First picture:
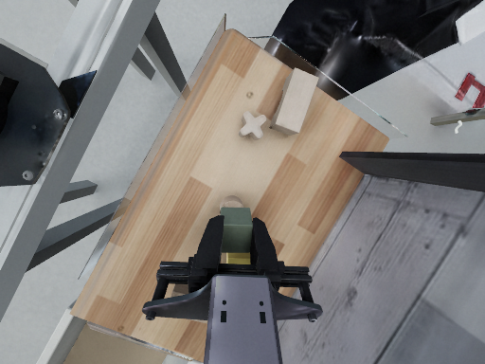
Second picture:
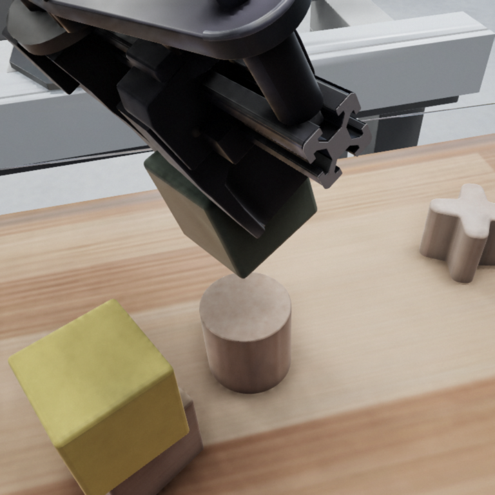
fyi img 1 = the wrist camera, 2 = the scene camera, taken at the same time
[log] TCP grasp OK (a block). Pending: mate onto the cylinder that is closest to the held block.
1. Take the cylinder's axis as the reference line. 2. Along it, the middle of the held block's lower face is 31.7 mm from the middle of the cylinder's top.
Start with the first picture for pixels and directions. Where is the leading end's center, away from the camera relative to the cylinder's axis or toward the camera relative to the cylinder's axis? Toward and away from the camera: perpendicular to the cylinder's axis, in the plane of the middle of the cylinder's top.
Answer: toward
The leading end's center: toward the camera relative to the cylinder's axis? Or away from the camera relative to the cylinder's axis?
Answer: toward
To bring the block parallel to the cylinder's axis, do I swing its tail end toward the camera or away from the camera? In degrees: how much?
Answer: toward, 15.2°
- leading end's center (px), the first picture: x=235, y=220
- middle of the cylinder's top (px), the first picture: x=232, y=213
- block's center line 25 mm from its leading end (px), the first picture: x=235, y=237
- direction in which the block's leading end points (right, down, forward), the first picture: [-0.05, -0.40, 0.92]
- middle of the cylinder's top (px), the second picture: x=245, y=304
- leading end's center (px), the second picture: x=249, y=222
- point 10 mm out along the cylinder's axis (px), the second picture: x=243, y=282
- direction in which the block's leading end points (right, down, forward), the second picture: [0.28, 0.59, 0.76]
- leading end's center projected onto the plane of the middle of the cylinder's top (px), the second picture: x=253, y=299
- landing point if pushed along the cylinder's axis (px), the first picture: x=233, y=210
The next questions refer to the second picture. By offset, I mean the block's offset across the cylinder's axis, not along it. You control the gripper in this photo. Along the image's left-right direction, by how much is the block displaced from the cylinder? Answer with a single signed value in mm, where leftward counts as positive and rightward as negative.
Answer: -3 mm
